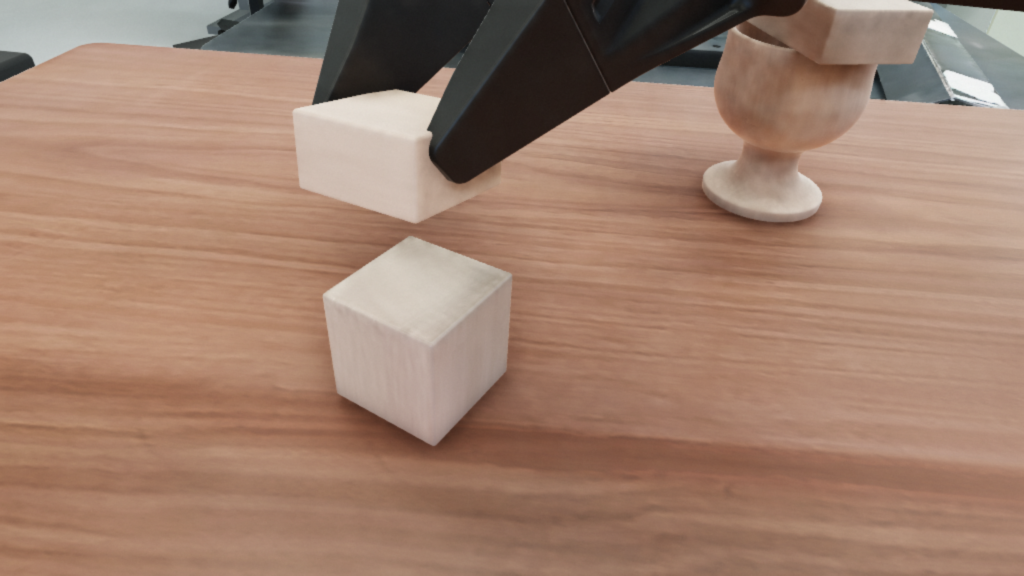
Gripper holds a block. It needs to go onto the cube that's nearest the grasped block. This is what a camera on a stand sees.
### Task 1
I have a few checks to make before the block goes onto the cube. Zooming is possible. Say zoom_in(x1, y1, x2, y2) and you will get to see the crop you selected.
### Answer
zoom_in(180, 120, 550, 490)
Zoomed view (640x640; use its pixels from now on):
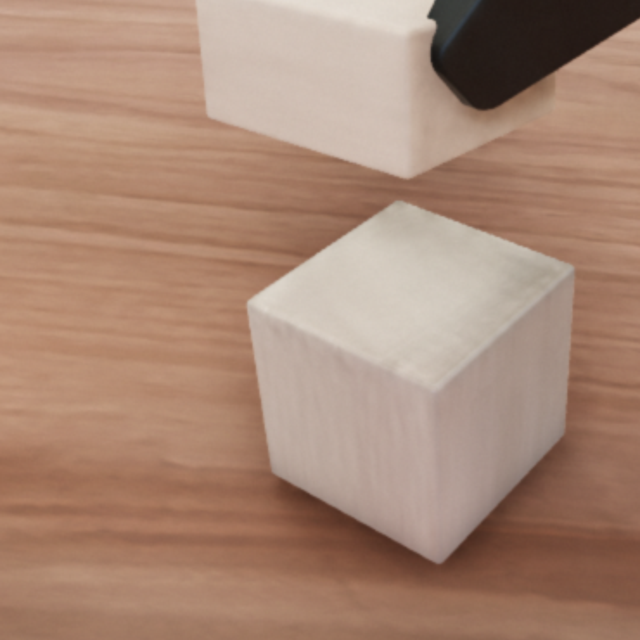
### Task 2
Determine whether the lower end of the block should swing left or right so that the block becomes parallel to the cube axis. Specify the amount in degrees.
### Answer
Right, 2 degrees
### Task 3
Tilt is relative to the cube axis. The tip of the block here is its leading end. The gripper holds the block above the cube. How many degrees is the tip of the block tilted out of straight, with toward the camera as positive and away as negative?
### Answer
+8°
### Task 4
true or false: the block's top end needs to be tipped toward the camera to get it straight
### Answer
true
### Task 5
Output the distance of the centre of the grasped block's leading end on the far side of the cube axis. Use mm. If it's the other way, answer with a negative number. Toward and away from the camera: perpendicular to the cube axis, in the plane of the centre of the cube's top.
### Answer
6.2
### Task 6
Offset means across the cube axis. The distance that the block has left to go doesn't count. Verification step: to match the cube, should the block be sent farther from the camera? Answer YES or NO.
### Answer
NO
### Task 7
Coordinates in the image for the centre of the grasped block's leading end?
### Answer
[386, 115]
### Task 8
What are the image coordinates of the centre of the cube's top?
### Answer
[415, 281]
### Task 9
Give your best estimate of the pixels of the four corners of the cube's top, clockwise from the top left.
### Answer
[241, 298], [400, 194], [578, 264], [434, 390]
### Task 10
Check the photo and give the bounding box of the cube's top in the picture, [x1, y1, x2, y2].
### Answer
[241, 194, 578, 390]
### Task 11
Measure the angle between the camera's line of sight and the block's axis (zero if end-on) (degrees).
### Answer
71 degrees
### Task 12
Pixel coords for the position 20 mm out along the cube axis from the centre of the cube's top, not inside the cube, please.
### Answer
[408, 135]
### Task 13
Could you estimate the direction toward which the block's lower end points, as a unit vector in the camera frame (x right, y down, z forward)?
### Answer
[-0.06, 0.88, 0.46]
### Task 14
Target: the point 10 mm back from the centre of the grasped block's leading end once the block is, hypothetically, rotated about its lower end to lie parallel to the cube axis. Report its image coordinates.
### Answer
[381, 34]
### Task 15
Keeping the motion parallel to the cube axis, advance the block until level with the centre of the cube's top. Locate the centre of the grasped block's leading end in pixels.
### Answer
[394, 253]
